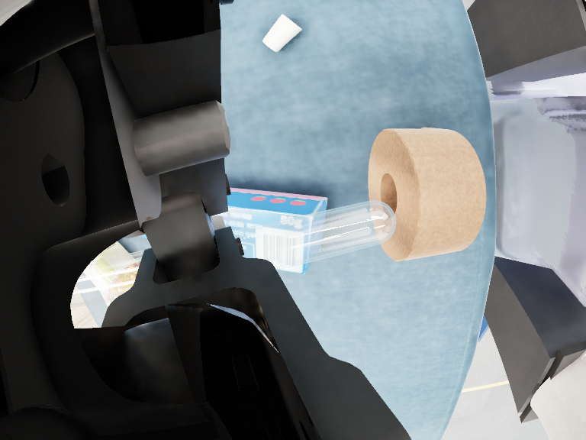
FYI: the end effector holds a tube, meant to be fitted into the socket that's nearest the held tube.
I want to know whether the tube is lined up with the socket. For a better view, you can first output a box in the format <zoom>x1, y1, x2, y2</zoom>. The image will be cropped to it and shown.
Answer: <zoom>220, 110, 430, 320</zoom>
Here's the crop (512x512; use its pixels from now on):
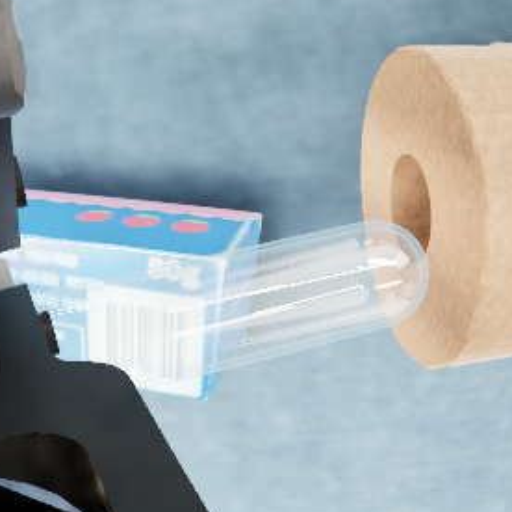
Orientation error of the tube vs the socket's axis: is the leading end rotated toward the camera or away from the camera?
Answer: away
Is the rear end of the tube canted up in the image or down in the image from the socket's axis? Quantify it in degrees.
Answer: down, 7°
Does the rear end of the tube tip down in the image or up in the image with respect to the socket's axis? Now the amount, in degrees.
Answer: down, 7°
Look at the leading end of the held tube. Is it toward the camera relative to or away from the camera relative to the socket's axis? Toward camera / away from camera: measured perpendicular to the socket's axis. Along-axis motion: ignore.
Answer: toward
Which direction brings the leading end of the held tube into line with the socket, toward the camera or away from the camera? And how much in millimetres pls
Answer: away, 6.2 mm
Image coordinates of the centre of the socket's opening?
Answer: (409, 208)
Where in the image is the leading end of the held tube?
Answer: (421, 263)
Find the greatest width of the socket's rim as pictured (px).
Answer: 109 px
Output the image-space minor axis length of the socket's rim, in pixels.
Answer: 40 px
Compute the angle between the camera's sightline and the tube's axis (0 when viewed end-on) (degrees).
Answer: 62°
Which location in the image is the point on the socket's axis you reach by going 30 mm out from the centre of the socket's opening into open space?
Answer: (263, 221)
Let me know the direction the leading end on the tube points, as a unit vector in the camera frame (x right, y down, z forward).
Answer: [0.97, -0.21, 0.13]
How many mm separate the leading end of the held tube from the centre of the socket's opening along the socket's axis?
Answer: 1.1 mm
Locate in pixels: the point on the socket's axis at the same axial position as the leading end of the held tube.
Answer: (404, 208)
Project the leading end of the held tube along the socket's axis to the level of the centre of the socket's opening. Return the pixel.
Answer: (426, 262)
